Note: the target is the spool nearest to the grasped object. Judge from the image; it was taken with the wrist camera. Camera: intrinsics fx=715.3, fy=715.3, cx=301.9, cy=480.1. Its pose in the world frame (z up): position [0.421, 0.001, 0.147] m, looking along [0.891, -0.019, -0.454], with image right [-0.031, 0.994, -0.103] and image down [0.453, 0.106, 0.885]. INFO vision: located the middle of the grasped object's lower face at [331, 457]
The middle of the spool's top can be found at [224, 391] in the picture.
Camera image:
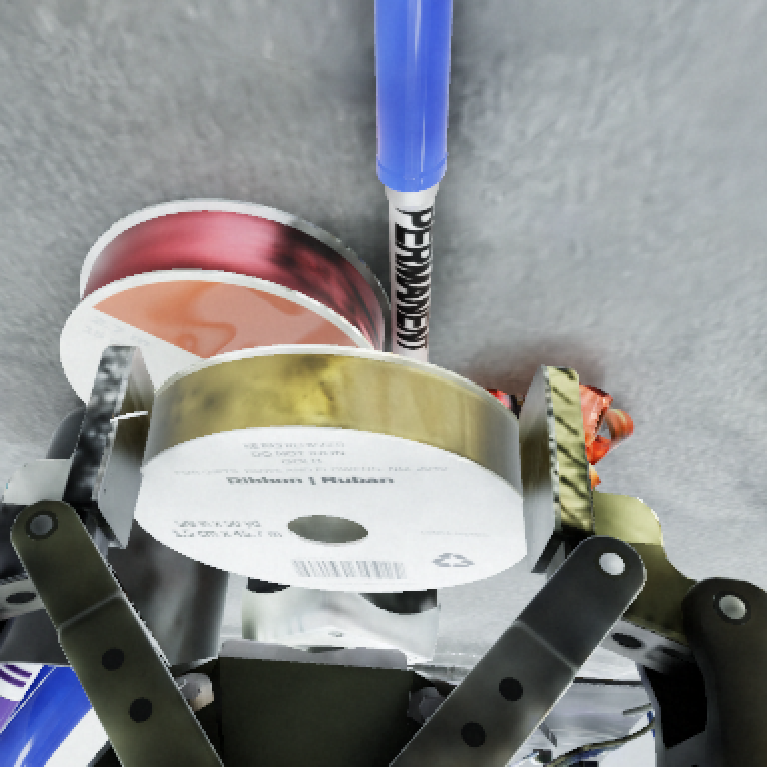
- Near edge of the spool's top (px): [227, 276]
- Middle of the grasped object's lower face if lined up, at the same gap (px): [209, 475]
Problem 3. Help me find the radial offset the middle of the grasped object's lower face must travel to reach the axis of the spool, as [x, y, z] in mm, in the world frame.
[17.9, -33.8, 0.0]
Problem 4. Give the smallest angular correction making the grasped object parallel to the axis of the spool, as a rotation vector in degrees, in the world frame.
[0, -2, 0]
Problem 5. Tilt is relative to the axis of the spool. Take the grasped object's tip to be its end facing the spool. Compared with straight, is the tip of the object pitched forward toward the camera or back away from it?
The tip is pitched forward toward the camera.
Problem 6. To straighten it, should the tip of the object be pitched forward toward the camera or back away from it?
The tip should be pitched back away from the camera.
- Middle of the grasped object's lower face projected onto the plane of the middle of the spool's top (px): [340, 367]
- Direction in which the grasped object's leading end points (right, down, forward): [0.10, -0.90, 0.43]
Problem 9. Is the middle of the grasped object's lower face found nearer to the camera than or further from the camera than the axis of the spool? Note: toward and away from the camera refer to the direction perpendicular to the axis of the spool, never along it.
Nearer
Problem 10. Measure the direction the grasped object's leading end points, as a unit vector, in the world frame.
[-0.03, 0.00, -1.00]
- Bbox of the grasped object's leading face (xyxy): [141, 342, 527, 529]
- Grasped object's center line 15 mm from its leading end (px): [326, 509]
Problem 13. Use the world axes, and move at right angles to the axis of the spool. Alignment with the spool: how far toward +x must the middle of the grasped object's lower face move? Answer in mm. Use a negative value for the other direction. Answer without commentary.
17.9
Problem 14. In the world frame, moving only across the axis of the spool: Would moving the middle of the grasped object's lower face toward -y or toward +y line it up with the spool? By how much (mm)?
33.8 mm -y
